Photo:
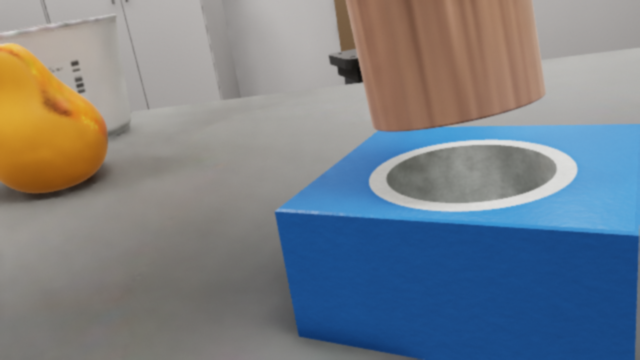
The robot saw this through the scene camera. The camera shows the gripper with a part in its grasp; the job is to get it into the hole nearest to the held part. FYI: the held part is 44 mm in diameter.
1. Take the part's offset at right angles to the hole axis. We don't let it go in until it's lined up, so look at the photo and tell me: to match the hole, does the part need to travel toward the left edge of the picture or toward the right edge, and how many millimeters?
Toward the right edge, 2.0 mm
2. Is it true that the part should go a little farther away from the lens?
Yes
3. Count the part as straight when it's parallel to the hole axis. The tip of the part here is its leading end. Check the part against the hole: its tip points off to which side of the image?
Right
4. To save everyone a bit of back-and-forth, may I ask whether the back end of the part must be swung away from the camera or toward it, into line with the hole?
Toward
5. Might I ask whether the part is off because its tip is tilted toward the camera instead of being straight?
Yes
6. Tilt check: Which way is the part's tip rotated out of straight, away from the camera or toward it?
The tip is rotated 5.6° toward the camera.
